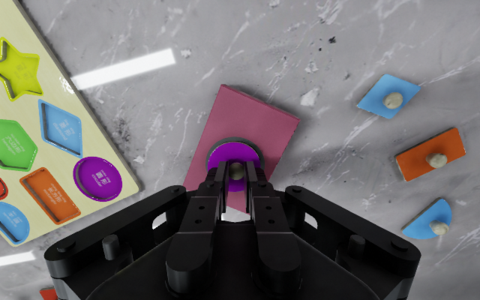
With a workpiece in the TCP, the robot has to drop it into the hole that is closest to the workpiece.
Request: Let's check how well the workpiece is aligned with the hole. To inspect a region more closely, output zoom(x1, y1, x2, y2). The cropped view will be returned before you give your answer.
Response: zoom(180, 110, 280, 210)
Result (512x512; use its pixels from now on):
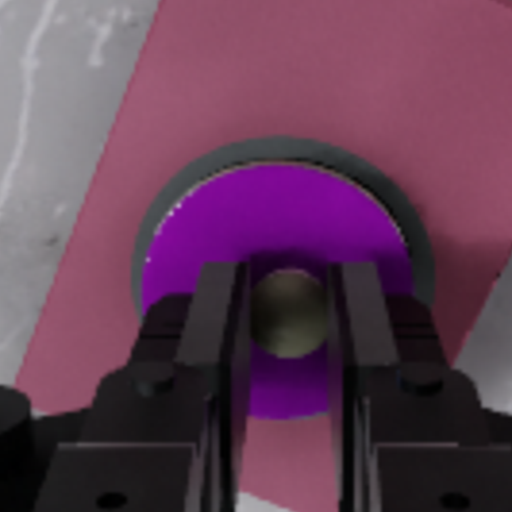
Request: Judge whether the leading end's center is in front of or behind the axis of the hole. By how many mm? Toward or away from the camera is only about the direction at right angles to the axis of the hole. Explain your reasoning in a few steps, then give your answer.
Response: Leading end at [278, 288], hole at [282, 283]
Gap along the axis ≈ 5.1 mm
Pushed straight in, it lands at [280, 276]
Its miss has a component of 6.7 px toward the viewer
Scale that way ≈ 5.73 px/mm
Offset = 6.7 / 5.73 = 1.2 mm
Answer: In front, 1.2 mm
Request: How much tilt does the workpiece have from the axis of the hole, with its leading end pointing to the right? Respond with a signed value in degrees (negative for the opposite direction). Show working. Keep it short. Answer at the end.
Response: Leading end at [278, 288]
10 mm back along its center line: [276, 312]
If it were straight, that would be at [273, 313]
The difference has a component of 3.3 px to the right
At about 6.72 px/mm, that's 3.3 / 6.72 = 0.5 mm
Its back end leans asin(0.5 / 10) = 3° that way, so its leading end points to the left
Answer: -3
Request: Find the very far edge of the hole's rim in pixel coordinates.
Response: [259, 400]
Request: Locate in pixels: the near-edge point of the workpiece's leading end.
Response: [302, 160]
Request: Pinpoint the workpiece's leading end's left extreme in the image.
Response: [144, 265]
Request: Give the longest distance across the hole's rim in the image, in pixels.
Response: 264 px
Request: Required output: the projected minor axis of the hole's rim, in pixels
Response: 244 px
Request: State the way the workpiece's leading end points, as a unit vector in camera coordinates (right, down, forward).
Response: [-0.01, -0.29, 0.96]
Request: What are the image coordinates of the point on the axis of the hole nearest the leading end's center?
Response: [279, 295]
